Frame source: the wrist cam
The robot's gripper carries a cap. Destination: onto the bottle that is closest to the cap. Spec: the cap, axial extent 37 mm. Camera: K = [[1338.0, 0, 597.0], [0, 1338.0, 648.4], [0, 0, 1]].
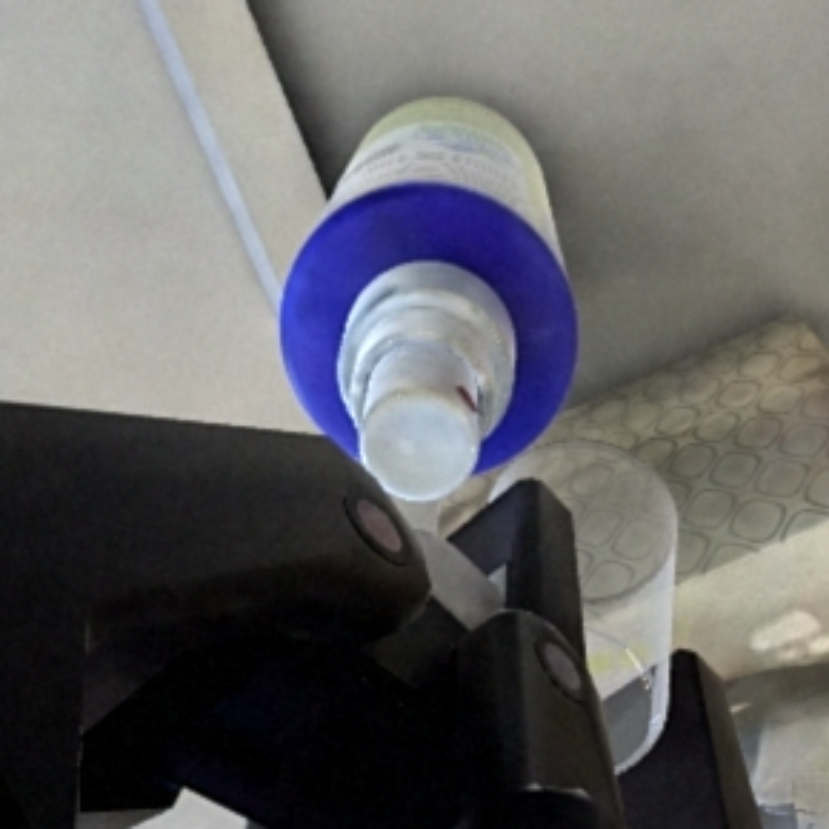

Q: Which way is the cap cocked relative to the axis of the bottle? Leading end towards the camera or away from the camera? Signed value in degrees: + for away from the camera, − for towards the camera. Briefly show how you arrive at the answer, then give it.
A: If it were straight, the cap would be seen about 23° from end-on
It's seen about 30° from end-on
Its back end leans 30 - 23 = 7° away from the camera, so its leading end points towards the camera
Answer: -7

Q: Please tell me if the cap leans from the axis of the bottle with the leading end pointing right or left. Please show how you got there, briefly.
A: Leading end at (581,524)
10 mm back along its center line: (576,567)
If it were straight, that would be at (587,558)
The difference has a component of 11.1 px left
At about 8.7 px/mm, that's 11.1 / 8.7 = 1.3 mm
Its back end leans asin(1.3 / 10) = 7° that way, so its leading end points right
Answer: right

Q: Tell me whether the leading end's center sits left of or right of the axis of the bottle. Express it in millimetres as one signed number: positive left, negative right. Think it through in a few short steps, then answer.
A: Leading end at (581,524), bottle at (419,447)
Gap along the axis ≈ 23.1 mm
Pushed straight on, it lands at (569,459)
Its miss has a component of 150.2 px right
Scale that way ≈ 7.41 px/mm
Offset = 150.2 / 7.41 = 20.3 mm
Answer: -20.3

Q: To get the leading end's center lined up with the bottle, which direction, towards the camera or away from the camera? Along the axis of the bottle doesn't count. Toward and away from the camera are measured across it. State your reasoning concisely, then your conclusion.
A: Leading end at (581,524), bottle at (419,447)
Gap along the axis ≈ 23.1 mm
Pushed straight on, it lands at (569,459)
Its miss has a component of 15.7 px away from the camera
Scale that way ≈ 7.04 px/mm
Offset = 15.7 / 7.04 = 2.2 mm
Answer: towards
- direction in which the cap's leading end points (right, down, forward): [0.05, -0.57, 0.82]
